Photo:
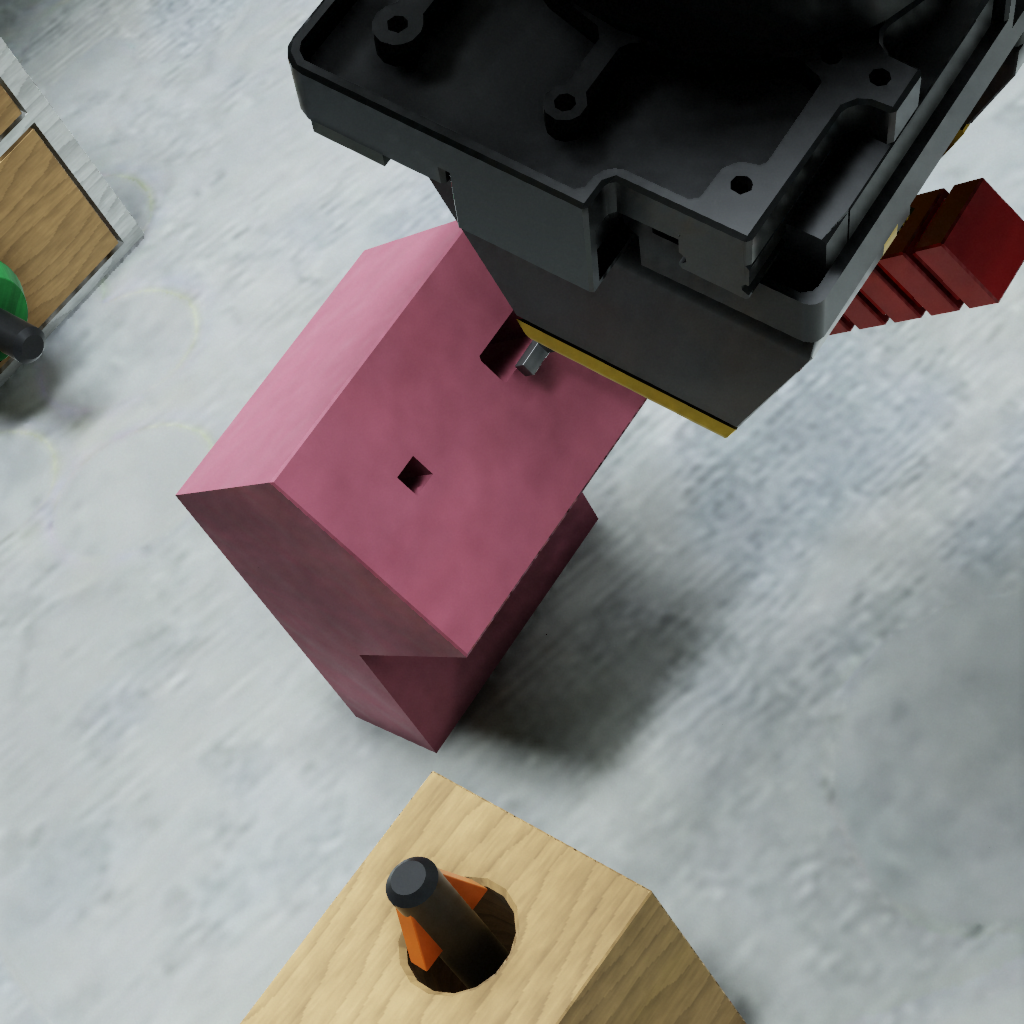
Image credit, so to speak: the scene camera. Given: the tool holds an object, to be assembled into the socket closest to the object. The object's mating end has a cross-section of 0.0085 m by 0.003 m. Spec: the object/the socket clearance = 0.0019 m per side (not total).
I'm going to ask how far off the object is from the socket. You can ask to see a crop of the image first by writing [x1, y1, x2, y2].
[450, 240, 640, 430]
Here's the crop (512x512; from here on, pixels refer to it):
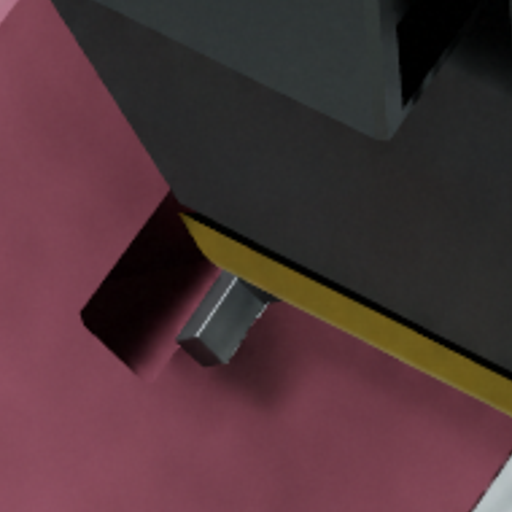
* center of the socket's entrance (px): (164, 281)
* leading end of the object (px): (222, 306)
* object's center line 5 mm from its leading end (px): (260, 297)
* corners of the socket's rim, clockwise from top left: (180, 175), (252, 245), (149, 387), (75, 317)
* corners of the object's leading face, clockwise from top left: (240, 241), (272, 271), (204, 371), (171, 341)
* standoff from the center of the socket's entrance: 0.4 mm
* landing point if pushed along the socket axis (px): (218, 307)

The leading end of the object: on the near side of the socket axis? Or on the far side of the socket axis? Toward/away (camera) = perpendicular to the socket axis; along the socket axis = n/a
far side

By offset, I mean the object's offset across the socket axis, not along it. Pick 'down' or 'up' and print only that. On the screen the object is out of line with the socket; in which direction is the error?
down

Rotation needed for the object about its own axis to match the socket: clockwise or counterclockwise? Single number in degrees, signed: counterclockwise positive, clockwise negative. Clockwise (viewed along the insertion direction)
-1.3

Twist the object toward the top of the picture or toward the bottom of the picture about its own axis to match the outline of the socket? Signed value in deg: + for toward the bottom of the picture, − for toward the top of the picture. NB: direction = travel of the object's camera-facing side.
-1.3
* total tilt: 0.6°
